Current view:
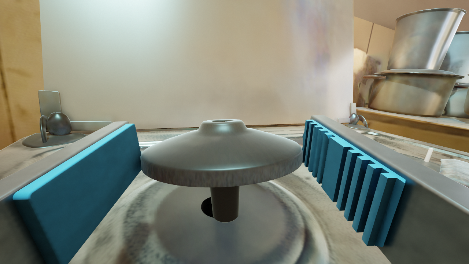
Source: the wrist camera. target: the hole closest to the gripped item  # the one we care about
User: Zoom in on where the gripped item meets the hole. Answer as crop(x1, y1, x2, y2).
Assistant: crop(140, 84, 320, 264)
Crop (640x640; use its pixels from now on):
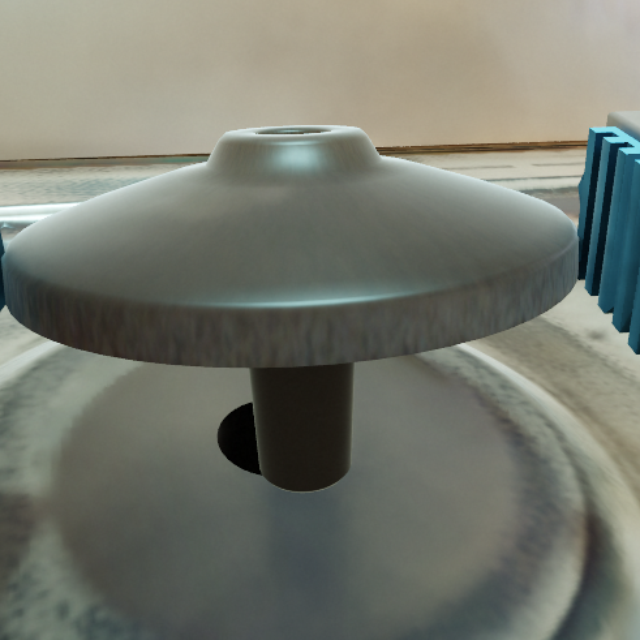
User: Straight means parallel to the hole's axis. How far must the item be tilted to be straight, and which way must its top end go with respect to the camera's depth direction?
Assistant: 7 degrees, top end toward the camera
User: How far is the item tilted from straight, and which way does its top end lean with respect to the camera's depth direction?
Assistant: 7 degrees, top end away from the camera
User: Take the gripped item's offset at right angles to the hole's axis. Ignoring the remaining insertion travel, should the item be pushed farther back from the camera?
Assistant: Yes.
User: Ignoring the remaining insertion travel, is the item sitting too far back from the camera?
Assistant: No.
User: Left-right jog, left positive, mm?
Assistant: 5 mm
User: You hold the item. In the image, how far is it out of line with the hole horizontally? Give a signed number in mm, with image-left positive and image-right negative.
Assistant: -5 mm
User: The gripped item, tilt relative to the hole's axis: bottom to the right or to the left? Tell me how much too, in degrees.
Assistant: right, 7°
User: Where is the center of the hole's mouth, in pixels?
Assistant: (278, 434)
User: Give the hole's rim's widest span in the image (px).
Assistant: 121 px
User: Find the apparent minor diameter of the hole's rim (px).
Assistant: 78 px
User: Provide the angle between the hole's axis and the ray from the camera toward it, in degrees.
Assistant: 53°
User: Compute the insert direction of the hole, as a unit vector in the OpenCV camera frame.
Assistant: [-0.09, 0.96, 0.26]
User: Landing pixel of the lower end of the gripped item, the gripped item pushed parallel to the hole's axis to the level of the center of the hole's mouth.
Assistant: (304, 483)
